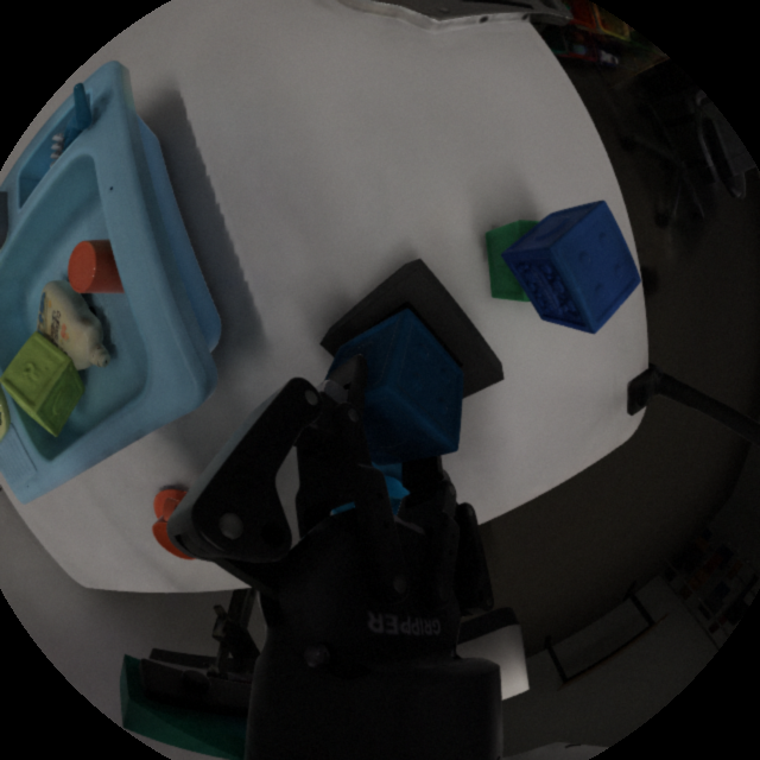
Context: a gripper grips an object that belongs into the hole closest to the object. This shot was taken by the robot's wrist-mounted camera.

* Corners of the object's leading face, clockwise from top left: (339, 345), (408, 305), (464, 372), (395, 397)
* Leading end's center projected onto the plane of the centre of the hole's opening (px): (404, 346)
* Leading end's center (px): (401, 358)
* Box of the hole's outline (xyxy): [343, 299, 463, 399]
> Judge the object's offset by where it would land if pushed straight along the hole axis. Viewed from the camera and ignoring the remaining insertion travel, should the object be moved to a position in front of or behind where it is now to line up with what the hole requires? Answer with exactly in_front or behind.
behind
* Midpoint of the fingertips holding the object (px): (387, 396)
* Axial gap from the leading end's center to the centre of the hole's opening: 12 mm
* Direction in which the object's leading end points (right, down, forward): [0.22, -0.74, 0.63]
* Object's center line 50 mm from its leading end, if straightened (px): (384, 421)
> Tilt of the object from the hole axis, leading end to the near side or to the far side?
Near side
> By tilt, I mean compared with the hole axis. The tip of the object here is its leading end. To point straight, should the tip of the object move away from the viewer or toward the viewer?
away
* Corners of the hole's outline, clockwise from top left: (343, 346), (407, 299), (463, 365), (398, 399)
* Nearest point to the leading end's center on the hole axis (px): (399, 367)
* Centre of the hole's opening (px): (402, 355)
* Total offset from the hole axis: 7 mm
